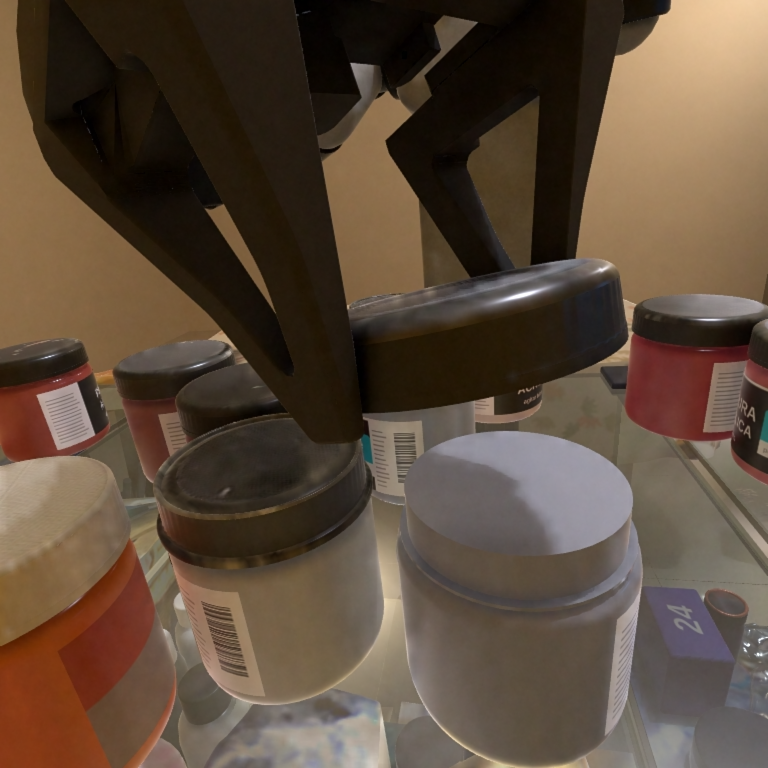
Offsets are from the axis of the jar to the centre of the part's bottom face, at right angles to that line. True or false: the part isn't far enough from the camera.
True
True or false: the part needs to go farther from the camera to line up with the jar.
True
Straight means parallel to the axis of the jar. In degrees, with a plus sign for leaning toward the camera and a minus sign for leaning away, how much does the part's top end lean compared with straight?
-6°
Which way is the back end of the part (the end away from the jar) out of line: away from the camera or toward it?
Away from the camera
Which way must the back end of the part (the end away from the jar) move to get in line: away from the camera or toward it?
Toward it
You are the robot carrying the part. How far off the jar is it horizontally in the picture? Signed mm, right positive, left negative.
-12.5 mm
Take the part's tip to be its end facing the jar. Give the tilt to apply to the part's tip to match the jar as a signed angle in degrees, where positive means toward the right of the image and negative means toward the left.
-9°
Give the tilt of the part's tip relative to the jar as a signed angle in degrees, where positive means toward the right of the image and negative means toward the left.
+9°
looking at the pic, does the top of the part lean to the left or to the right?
left
